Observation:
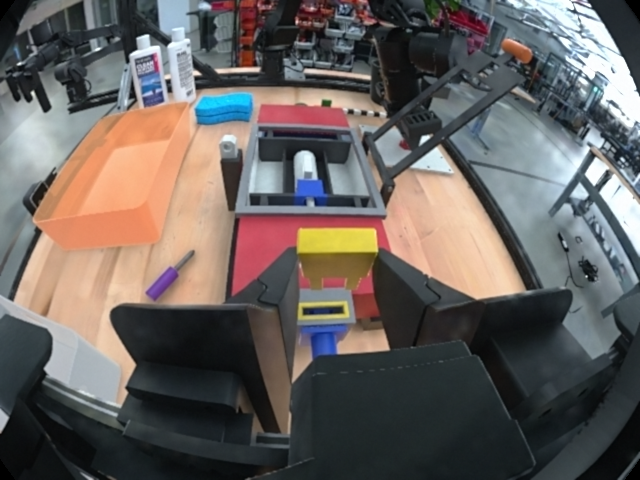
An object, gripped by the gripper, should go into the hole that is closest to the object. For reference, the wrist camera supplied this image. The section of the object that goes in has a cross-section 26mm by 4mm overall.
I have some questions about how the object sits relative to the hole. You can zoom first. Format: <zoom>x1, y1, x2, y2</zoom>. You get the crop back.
<zoom>250, 180, 400, 330</zoom>
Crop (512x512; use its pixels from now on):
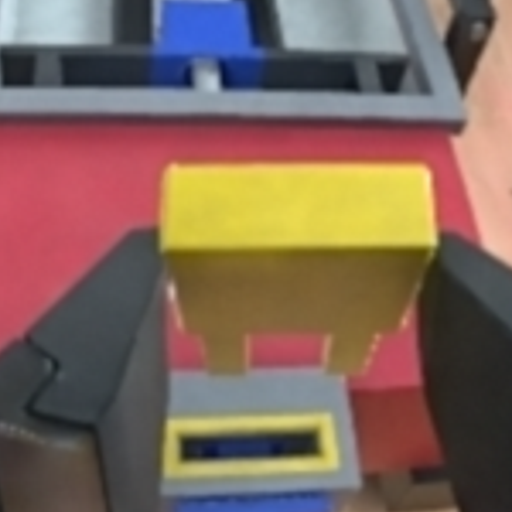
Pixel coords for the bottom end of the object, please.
(285, 371)
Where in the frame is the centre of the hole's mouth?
(250, 445)
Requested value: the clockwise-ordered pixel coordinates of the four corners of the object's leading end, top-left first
(213, 365), (356, 364), (357, 378), (213, 379)
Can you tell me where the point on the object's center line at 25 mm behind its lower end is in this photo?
(289, 320)
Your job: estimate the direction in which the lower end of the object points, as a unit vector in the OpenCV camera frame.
[0.02, 0.47, 0.88]
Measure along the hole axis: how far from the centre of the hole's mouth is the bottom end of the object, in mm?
28.0 mm
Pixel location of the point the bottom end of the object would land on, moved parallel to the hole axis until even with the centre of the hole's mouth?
(261, 436)
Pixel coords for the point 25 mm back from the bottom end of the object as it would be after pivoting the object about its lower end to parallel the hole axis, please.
(313, 294)
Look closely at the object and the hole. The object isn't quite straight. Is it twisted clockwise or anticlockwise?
clockwise
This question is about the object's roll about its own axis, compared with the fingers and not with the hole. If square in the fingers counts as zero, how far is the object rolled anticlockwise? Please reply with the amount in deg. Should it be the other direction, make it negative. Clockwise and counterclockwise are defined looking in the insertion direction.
-2
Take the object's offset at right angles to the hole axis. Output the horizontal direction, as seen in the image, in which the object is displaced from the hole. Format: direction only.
right
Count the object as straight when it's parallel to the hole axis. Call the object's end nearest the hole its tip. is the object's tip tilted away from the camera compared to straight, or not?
yes
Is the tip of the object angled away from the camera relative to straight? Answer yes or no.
yes
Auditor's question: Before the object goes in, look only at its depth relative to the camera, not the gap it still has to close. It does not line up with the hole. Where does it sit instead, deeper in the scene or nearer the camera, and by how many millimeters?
Deeper in the scene, 2.5 mm
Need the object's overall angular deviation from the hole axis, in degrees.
13°
